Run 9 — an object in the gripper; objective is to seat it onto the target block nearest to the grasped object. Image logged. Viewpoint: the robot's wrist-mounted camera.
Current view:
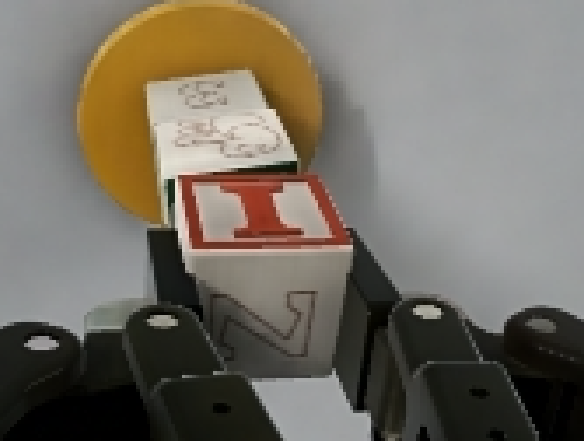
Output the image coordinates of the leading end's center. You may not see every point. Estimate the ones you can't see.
(242, 236)
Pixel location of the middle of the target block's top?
(236, 227)
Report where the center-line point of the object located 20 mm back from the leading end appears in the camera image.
(257, 288)
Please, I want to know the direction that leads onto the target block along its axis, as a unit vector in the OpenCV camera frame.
[-0.02, -0.41, 0.91]
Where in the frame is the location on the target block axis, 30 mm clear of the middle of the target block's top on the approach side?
(257, 305)
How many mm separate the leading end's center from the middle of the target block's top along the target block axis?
8 mm
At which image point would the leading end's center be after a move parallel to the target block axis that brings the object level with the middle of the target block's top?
(237, 218)
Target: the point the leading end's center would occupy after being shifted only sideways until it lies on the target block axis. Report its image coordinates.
(241, 246)
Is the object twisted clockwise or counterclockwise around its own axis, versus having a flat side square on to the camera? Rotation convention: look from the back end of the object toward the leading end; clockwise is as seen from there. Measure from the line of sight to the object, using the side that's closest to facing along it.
clockwise
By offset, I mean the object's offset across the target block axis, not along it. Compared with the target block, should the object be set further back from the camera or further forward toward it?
Further back
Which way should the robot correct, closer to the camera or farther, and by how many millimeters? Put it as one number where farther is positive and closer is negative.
+2 mm
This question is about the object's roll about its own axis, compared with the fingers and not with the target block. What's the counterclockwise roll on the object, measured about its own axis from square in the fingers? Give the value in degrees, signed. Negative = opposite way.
0
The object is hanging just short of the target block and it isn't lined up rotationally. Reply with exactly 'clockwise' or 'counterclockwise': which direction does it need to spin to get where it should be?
counterclockwise
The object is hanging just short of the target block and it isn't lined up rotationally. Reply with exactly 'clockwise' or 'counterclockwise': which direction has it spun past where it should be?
clockwise
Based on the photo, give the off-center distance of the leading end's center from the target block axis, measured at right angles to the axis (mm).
3
